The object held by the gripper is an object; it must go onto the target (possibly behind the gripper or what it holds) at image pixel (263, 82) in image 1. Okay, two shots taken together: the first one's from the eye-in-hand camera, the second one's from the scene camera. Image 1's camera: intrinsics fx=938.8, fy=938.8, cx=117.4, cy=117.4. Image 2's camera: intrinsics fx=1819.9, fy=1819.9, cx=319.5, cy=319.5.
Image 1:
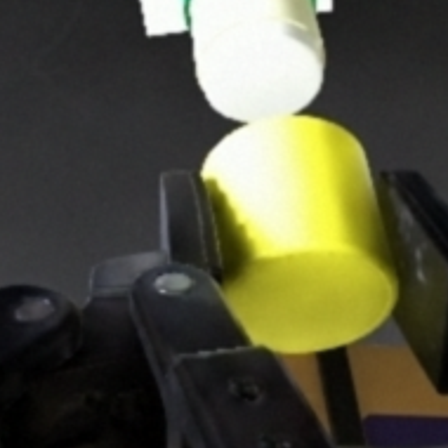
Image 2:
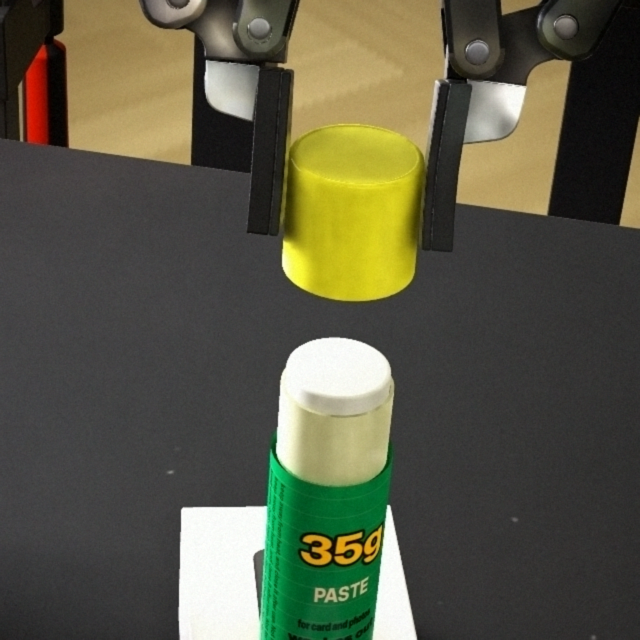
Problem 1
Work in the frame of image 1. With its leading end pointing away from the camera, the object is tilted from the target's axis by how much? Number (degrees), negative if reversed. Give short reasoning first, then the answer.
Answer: If it were straight, the object would be seen about 49° from end-on
It's seen about 48° from end-on
Its back end leans 49 - 48 = 1° towards the camera, so its leading end points away from the camera
=> 1

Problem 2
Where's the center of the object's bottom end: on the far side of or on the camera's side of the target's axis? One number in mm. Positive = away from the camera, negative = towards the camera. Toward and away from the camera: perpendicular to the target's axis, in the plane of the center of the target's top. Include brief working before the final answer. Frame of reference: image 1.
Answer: Image 1: leading end at (283, 174), target at (263, 82)
Image 2: leading end at (348, 266), target at (339, 366)
Let g be the gap along the axis, d the offset away from image 1's camera, and s the offset to the right in image 1
s ≈ 0.5 mm
In image 1 it looks 17.4 mm out along the axis: 0.69 g + 0.73 d = 17.4
In image 2 it looks 22.9 mm out along the axis: 0.81 g - 0.57 d + 0.13 s = 22.9
Solving: g = 27.0 mm, d = -1.7 mm
=> -1.7

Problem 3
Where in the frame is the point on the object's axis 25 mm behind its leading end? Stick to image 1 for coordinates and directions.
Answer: (302, 284)

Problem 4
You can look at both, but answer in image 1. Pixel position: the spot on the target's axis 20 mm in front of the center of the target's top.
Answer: (276, 153)

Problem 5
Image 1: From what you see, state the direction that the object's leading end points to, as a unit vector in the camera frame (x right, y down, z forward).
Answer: [0.00, -0.69, 0.73]

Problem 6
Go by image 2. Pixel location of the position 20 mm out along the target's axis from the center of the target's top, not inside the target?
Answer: (345, 295)

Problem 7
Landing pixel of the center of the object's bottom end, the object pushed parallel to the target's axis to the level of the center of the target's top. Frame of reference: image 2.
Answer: (340, 362)

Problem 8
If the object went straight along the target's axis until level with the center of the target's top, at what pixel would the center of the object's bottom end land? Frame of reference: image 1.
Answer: (265, 76)
